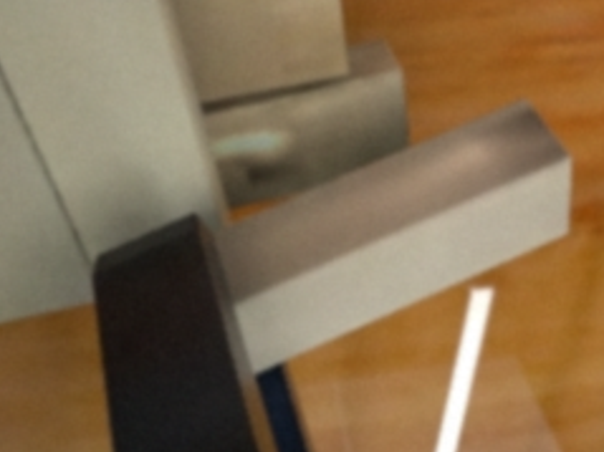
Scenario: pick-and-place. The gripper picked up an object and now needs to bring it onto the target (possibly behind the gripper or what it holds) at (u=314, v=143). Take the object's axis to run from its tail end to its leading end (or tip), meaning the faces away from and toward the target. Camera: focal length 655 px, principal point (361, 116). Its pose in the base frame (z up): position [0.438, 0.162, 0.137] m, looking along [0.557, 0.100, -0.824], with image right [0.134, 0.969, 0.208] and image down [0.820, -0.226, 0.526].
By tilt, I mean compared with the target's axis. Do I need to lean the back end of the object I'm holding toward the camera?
Yes.
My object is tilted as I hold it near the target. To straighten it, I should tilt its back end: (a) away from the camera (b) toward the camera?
b
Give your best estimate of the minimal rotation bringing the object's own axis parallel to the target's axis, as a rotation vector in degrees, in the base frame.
[6, -13, 0]
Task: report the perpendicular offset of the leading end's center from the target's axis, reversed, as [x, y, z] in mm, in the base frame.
[-4.0, -0.9, 0.0]
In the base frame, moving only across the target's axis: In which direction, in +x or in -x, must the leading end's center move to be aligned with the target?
-x
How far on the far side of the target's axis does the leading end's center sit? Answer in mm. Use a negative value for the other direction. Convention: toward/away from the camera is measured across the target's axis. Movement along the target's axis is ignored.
+4.1
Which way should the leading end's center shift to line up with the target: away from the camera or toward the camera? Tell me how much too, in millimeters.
Toward, 4.1 mm
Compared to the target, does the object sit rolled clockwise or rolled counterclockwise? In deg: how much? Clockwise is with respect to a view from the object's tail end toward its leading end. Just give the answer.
Counterclockwise, 9°
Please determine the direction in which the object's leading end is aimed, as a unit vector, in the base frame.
[-0.23, -0.11, -0.97]
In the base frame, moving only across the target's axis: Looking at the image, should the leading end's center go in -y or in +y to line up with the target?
-y
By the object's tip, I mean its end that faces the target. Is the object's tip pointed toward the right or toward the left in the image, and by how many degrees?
Toward the left, 6°
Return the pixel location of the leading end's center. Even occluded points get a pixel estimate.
(339, 220)
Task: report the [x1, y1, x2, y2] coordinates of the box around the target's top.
[198, 68, 415, 212]
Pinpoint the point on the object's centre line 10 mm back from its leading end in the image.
(357, 266)
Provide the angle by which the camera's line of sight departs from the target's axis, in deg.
35°
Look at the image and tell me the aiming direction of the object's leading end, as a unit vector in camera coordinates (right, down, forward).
[-0.34, -0.67, 0.66]
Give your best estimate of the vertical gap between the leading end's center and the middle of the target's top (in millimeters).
19.3 mm
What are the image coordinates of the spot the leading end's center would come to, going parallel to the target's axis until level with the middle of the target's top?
(321, 157)
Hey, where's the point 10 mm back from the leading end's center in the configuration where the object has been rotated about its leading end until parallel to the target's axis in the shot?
(349, 259)
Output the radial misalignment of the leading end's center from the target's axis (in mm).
4.1 mm
